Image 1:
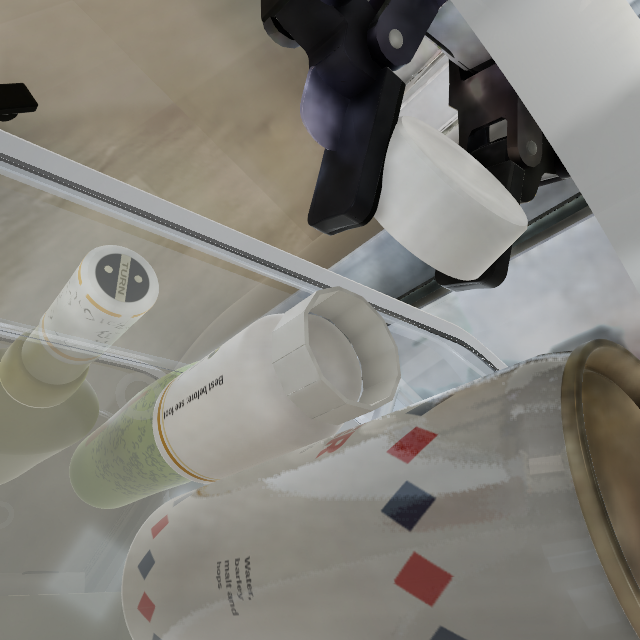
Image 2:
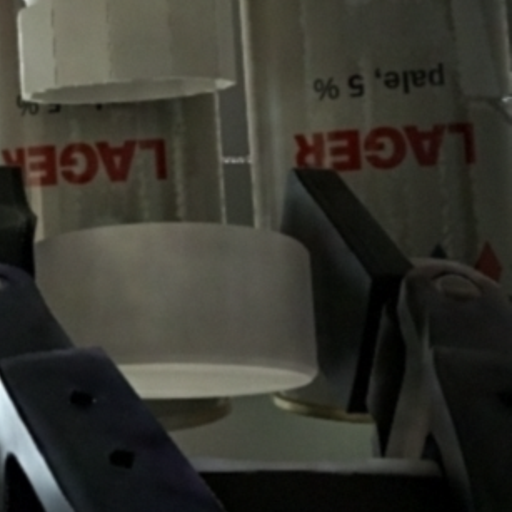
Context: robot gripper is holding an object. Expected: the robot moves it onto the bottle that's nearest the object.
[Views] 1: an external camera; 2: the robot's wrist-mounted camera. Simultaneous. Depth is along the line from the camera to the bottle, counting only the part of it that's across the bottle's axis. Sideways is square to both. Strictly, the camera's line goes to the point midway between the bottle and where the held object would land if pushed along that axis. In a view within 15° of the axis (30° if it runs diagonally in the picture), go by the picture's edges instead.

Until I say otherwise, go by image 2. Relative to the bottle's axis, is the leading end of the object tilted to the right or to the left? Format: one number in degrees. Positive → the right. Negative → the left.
1
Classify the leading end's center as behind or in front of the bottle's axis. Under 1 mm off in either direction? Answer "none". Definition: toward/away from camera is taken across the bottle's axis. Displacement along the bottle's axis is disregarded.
in front
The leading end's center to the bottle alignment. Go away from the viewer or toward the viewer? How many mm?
away, 26.0 mm
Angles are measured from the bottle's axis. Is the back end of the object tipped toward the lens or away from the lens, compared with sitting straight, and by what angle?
Toward the lens, 17°
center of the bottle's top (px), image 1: (355, 345)
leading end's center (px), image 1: (418, 222)
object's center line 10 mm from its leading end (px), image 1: (443, 194)
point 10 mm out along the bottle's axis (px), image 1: (380, 332)
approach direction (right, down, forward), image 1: [-0.64, 0.39, 0.66]
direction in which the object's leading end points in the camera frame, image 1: [-0.55, 0.64, 0.53]
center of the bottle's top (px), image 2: (126, 92)
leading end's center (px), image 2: (158, 259)
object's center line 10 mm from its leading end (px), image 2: (161, 325)
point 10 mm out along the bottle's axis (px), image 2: (129, 148)
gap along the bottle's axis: 28.3 mm
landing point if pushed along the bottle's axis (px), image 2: (147, 75)
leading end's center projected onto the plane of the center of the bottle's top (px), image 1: (349, 269)
